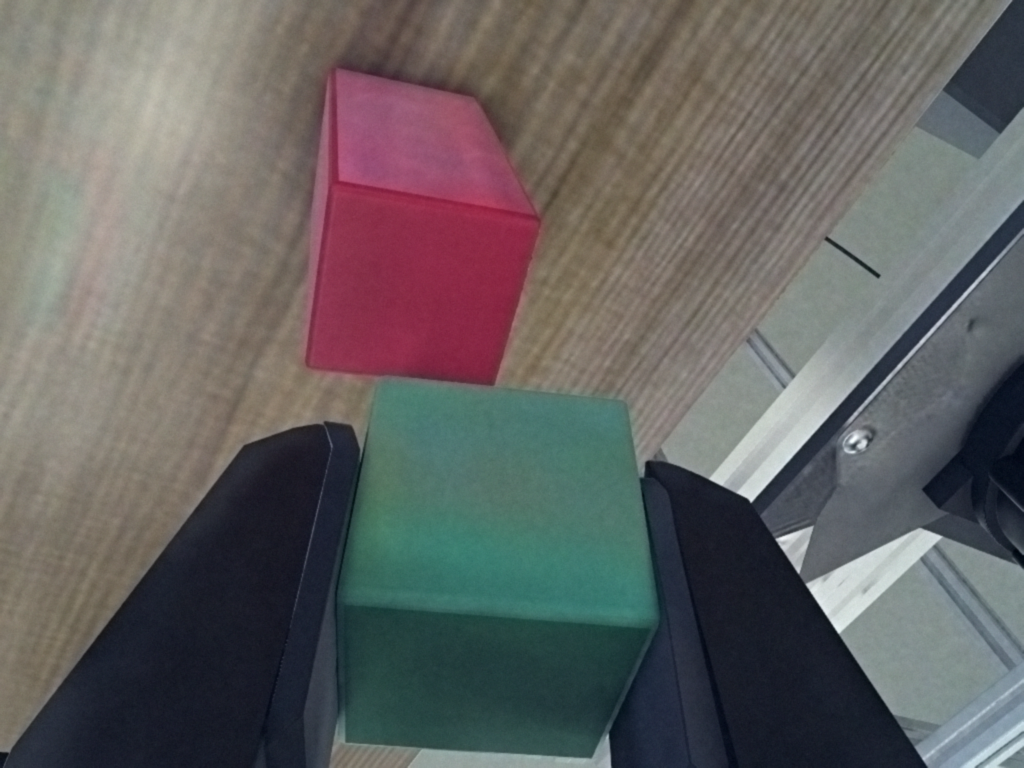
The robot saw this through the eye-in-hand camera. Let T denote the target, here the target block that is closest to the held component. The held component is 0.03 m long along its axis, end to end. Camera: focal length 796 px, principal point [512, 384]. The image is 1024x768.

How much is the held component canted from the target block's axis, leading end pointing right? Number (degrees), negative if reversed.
11
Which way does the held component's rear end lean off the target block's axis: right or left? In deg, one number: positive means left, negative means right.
11
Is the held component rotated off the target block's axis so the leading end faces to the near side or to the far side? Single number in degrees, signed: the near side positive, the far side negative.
5
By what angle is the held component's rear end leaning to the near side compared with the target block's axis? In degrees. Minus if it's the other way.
-5
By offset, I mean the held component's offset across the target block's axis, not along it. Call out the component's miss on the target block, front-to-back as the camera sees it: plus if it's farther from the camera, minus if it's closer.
+12.9 mm
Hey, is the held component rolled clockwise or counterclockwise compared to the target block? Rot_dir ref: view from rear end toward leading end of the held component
counterclockwise
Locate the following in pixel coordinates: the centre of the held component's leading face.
[490, 468]
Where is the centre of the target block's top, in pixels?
[420, 299]
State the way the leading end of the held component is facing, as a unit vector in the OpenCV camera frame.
[0.00, -0.66, 0.75]
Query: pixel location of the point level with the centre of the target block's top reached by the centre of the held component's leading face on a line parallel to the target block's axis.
[465, 367]
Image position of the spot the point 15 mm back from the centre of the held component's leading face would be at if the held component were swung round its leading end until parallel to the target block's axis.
[512, 556]
